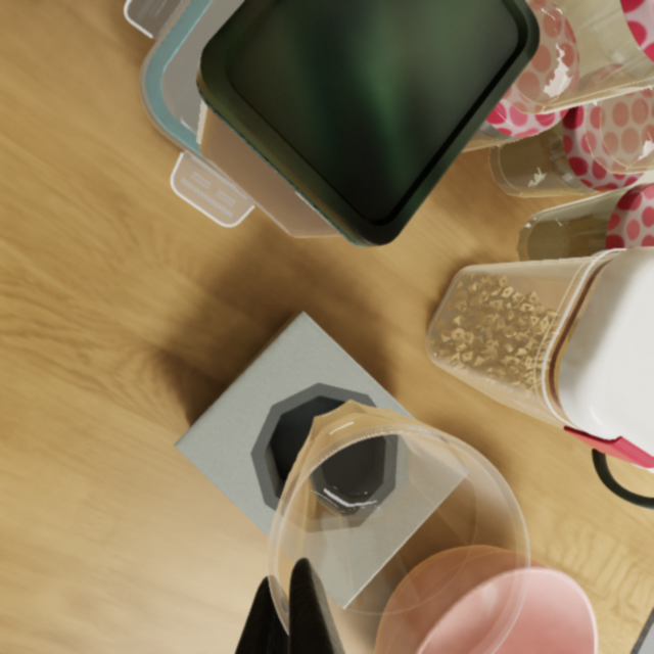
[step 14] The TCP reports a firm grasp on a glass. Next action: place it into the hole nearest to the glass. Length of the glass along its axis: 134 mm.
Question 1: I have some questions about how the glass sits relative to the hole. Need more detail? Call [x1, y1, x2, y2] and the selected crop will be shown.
[220, 330, 490, 600]
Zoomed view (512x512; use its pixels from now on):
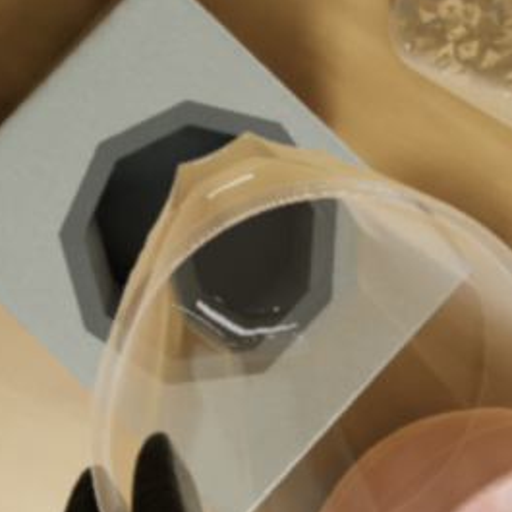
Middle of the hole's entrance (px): (201, 242)
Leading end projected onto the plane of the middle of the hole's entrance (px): (257, 238)
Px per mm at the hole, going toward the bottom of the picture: 3.1
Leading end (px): (257, 240)
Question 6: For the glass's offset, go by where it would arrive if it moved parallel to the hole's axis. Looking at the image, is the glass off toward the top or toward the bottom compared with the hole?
It's off toward the top of the image.
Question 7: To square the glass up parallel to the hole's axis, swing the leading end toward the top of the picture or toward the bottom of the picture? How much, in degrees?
0°
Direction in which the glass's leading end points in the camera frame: [-0.04, 0.04, 1.00]
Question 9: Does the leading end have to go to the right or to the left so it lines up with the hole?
Left
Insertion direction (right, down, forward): [-0.04, 0.04, 1.00]
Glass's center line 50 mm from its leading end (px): (277, 286)
